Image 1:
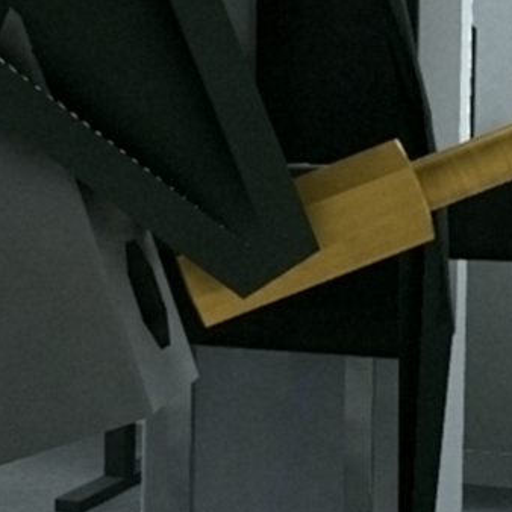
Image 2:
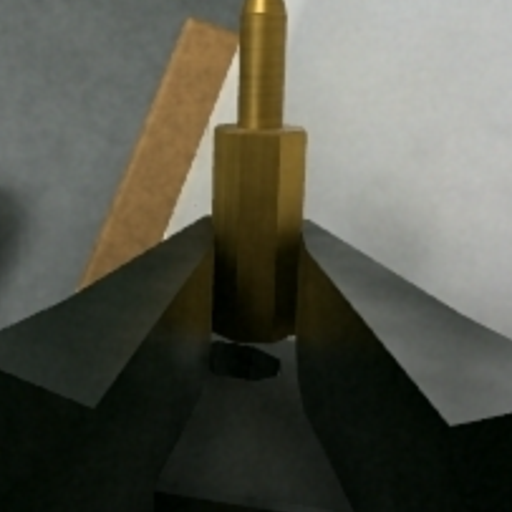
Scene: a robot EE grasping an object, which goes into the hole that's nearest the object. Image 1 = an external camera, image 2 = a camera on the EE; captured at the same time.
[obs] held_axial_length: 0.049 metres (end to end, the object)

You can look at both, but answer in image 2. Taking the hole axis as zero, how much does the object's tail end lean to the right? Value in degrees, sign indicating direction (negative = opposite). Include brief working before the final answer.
Leading end at [253, 327]
30 mm back along its center line: [260, 112]
If it were straight, that would be at [290, 114]
The difference has a component of 29.7 px to the left
At about 7.62 px/mm, that's 29.7 / 7.62 = 3.9 mm
Its tail end leans asin(3.9 / 30) = 7° that way, so its leading end points to the right
So: -7
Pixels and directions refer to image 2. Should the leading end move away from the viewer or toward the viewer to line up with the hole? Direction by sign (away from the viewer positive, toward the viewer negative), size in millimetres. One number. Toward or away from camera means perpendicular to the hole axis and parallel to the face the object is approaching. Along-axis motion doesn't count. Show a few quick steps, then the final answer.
Image 2: leading end at [253, 327], hole at [235, 359]
Image 1: leading end at [186, 277], hole at [148, 293]
Let g be the gap along the axis, d the offset away from image 2's camera, and s the offset to the right in image 2
s ≈ 1.6 mm
In image 2 it looks 4.7 mm out along the axis: 0.93 g + 0.36 d = 4.7
In image 1 it looks -0.4 mm across the axis (down is positive): 1.0 d - 0.05 s = -0.4
Solving: g = 5.2 mm, d = -0.3 mm
So: 0.3
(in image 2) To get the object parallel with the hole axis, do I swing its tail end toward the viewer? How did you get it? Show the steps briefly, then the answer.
If it were straight, the object would be seen about 71° from end-on
It's seen about 69° from end-on
Its tail end leans 71 - 69 = 2° toward the viewer, so its leading end points away from the viewer
So: no
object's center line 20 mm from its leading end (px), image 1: [349, 214]
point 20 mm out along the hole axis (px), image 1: [310, 238]
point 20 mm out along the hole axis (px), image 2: [259, 223]
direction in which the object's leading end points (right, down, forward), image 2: [-0.02, 0.97, 0.23]
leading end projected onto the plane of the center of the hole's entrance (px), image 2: [247, 362]
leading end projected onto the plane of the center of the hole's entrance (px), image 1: [144, 291]
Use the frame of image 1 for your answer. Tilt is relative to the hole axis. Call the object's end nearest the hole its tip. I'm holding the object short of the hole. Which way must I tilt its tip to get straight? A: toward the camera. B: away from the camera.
B
